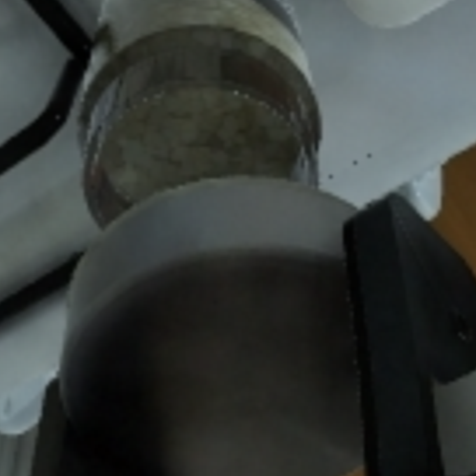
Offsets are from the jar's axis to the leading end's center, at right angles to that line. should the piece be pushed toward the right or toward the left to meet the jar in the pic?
toward the left
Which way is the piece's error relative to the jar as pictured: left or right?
Right
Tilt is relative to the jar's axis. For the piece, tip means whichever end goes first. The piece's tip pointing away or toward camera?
away
